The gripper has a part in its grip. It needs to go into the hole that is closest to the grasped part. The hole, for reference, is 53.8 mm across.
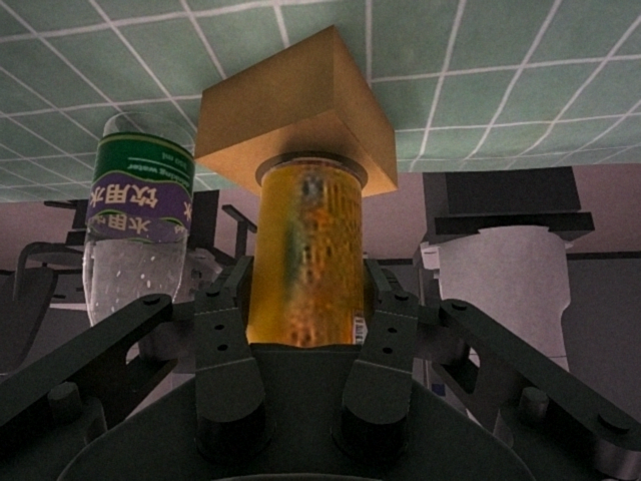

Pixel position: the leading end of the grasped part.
[312, 185]

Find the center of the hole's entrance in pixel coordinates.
[311, 181]

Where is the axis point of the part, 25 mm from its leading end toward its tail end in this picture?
[310, 233]

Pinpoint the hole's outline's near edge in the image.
[312, 157]

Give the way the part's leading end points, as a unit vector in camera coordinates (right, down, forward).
[0.03, -0.96, 0.29]

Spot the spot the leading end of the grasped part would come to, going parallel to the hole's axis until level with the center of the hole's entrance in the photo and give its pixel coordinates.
[312, 157]

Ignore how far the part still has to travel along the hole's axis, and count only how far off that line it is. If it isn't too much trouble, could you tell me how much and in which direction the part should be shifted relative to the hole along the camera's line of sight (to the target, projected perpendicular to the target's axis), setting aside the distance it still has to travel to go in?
27.1 mm away from the camera

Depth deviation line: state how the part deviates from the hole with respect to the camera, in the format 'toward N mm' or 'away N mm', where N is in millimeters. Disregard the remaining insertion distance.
toward 27.1 mm

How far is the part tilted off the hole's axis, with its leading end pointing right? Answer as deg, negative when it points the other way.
1

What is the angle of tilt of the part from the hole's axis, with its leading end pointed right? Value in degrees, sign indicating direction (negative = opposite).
1

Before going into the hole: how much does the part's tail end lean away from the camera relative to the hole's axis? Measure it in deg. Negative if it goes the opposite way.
-1
